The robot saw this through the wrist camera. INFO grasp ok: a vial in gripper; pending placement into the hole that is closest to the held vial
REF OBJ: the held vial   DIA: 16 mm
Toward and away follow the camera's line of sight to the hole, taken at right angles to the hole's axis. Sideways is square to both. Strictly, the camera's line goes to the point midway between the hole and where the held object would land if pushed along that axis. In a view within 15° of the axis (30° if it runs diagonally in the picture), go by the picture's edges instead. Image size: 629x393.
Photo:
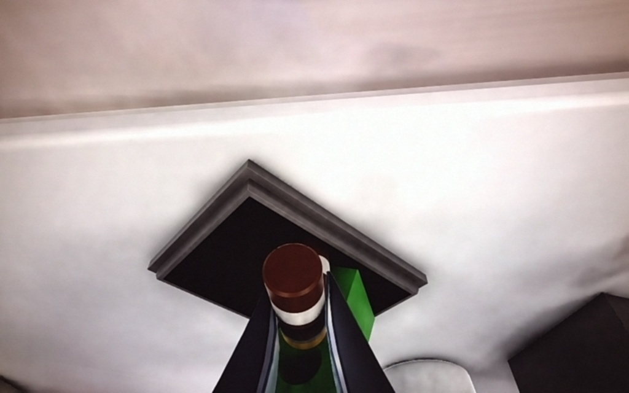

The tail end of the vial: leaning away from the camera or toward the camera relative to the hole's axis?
Toward

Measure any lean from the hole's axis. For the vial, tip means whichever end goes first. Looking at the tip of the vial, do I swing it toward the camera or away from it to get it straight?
Toward

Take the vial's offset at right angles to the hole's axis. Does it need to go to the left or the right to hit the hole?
left
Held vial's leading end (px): (304, 326)
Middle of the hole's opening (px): (298, 359)
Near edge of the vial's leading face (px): (316, 345)
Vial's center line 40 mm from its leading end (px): (292, 272)
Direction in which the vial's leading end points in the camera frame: [0.06, 0.62, 0.78]
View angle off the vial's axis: 21 degrees
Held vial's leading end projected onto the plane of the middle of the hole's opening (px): (321, 356)
